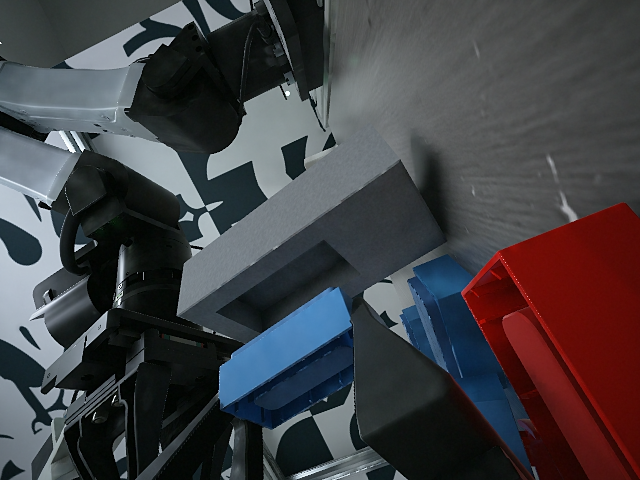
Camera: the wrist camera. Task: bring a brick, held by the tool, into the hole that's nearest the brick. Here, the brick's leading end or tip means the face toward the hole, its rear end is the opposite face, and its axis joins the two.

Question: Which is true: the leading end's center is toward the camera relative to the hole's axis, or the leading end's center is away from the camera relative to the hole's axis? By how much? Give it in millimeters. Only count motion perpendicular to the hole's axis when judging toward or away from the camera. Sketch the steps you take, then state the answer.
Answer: Leading end at [297, 333], hole at [289, 293]
Gap along the axis ≈ 20.3 mm
Pushed straight in, it lands at [290, 297]
Its miss has a component of 4.9 px away from the camera
Scale that way ≈ 1.23 px/mm
Offset = 4.9 / 1.23 = 4.0 mm
Final answer: away, 4.0 mm

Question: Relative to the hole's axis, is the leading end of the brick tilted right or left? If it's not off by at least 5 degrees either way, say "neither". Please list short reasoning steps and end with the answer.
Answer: Leading end at [297, 333]
20 mm back along its center line: [305, 373]
If it were straight, that would be at [305, 376]
The difference has a component of 0.9 px right
At about 2.49 px/mm, that's 0.9 / 2.49 = 0.4 mm
Its rear end leans asin(0.4 / 20) = 1° that way, so its leading end points left
Final answer: neither

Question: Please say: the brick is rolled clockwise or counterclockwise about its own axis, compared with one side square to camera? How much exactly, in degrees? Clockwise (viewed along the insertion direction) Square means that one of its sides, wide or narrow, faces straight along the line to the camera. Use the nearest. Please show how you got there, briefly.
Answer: Across its leading end, its midline runs from [248, 365] to [349, 298]
Square to the camera, that would run from [232, 349] to [358, 318]
So it's rolled about 31° counterclockwise
Final answer: counterclockwise, 31 degrees

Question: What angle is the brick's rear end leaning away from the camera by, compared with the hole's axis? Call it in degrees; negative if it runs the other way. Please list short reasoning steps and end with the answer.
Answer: Leading end at [297, 333]
20 mm back along its center line: [305, 373]
If it were straight, that would be at [305, 376]
The difference has a component of 2.6 px toward the camera
At about 1.05 px/mm, that's 2.6 / 1.05 = 2.5 mm
Its rear end leans asin(2.5 / 20) = 7° that way, so its leading end points away from the camera
Final answer: -7
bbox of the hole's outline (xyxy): [215, 239, 361, 334]
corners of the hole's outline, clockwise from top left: [215, 312], [323, 239], [361, 274], [262, 334]
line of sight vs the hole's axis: 53 degrees
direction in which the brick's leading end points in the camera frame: [-0.22, -0.57, 0.79]
